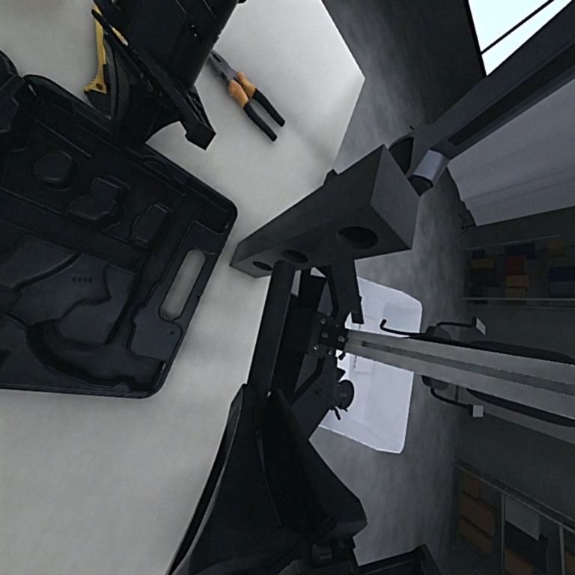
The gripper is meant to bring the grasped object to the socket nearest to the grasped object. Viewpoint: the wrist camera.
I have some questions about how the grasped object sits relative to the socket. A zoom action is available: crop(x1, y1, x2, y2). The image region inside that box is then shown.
crop(240, 220, 370, 350)
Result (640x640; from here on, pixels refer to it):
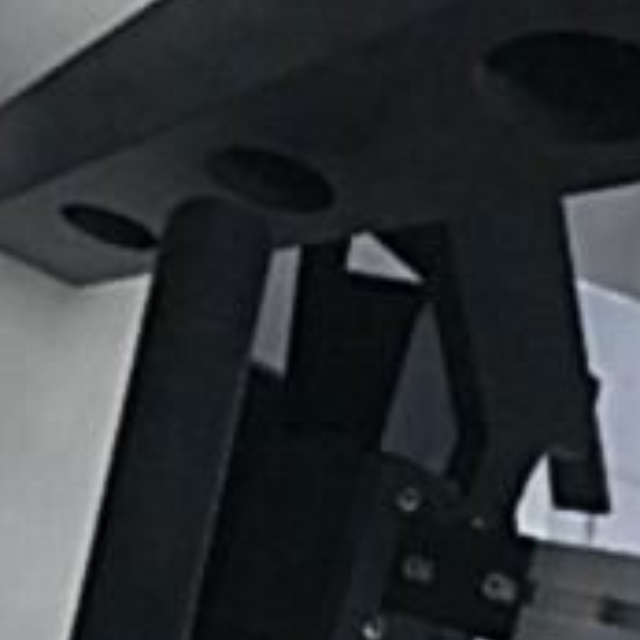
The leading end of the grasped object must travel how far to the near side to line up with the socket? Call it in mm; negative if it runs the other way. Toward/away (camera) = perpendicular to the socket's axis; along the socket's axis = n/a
-2.0
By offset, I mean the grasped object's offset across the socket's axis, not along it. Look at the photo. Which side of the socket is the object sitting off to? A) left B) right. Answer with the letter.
A
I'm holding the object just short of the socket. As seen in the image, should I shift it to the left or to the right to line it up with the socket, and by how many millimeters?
To the right, 6.3 mm
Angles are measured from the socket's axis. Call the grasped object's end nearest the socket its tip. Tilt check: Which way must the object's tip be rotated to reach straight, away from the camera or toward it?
The tip must be rotated 14.4° toward the camera.
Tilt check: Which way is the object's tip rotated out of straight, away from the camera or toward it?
The tip is rotated 14.4° away from the camera.
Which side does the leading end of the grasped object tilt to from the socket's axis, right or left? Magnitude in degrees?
left, 4.7 degrees
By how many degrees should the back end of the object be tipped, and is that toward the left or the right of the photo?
4.7°, toward the left.
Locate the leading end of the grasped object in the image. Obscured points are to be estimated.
(221, 226)
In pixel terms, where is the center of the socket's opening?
(269, 181)
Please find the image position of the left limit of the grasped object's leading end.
(167, 212)
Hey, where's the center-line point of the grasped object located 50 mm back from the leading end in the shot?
(167, 460)
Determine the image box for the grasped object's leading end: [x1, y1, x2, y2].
[167, 191, 276, 257]
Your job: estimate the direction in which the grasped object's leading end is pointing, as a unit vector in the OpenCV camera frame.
[0.18, -0.86, 0.47]
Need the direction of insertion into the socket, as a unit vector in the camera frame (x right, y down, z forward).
[0.29, -0.92, 0.24]
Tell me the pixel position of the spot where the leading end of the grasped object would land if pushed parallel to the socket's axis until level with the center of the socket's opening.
(240, 167)
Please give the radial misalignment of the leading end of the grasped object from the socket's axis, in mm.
6.7 mm
